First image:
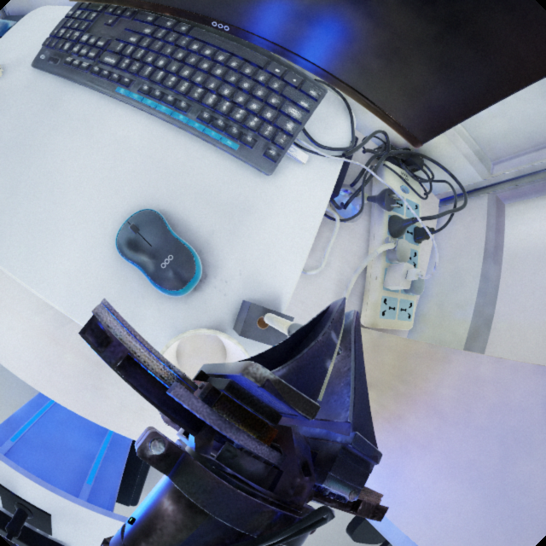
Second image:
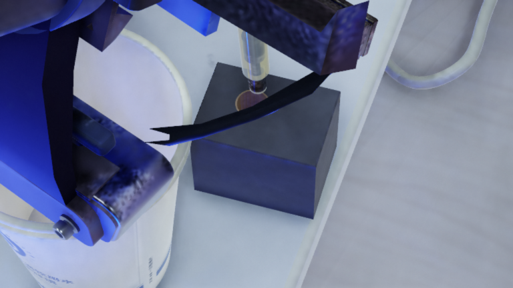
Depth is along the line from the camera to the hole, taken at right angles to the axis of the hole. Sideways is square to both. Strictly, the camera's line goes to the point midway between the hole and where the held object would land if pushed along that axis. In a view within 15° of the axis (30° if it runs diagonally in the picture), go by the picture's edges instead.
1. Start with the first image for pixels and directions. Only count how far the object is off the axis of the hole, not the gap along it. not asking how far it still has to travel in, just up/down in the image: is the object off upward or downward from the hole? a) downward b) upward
b
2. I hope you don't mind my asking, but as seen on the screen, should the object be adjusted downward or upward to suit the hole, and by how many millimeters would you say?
Downward, 5.9 mm
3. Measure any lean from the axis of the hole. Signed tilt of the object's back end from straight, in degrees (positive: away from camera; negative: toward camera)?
-3°
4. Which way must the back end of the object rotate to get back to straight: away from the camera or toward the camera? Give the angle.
Away from the camera, 3°
